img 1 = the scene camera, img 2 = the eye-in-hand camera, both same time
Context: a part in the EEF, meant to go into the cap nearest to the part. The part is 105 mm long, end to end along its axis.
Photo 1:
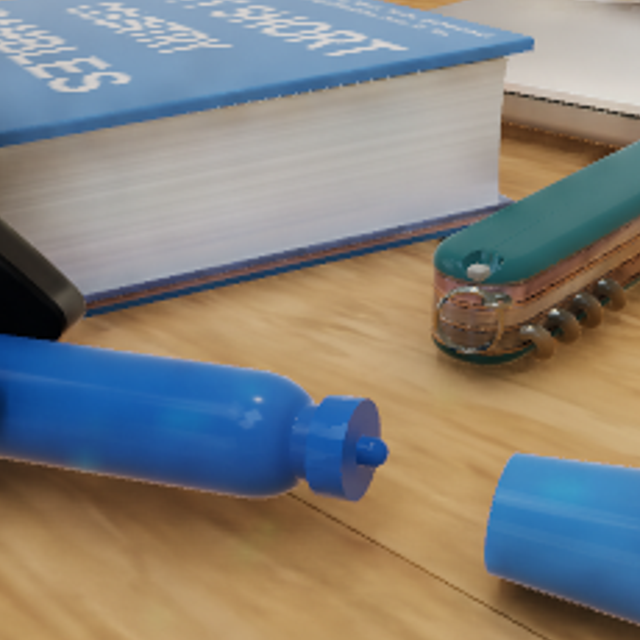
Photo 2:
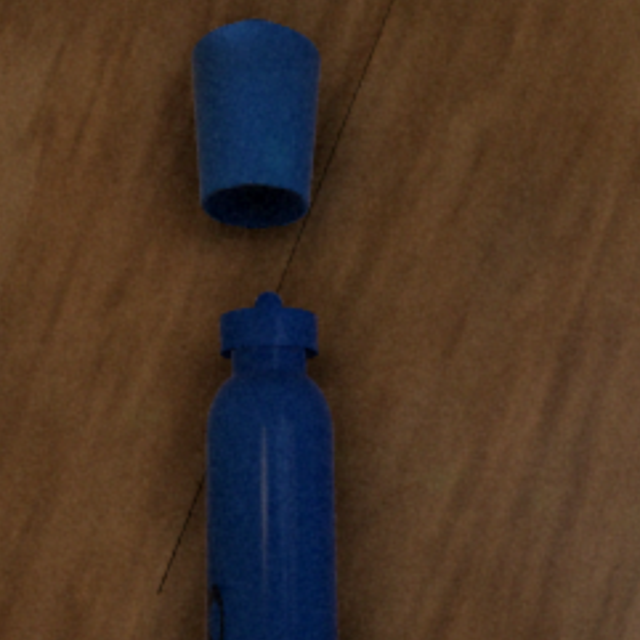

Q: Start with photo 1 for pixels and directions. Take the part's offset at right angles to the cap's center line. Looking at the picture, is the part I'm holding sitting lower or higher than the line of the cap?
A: higher
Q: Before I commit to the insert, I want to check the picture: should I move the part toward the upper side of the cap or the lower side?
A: Move it toward the lower side in the picture.
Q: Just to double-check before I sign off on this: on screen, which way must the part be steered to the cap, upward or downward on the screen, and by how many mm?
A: Downward, 4.0 mm
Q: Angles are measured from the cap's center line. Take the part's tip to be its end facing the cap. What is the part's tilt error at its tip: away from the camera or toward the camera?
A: The tip is off by 2° toward the camera.
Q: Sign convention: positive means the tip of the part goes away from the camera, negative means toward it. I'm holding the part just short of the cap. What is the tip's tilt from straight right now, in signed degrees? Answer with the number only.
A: -2
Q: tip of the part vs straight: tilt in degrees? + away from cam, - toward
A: -2°
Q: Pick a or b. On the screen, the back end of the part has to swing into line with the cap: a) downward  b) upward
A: b
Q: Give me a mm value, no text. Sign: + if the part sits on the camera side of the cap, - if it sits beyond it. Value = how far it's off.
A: 5.7
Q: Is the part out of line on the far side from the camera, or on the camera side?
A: On the camera side, 5.7 mm.
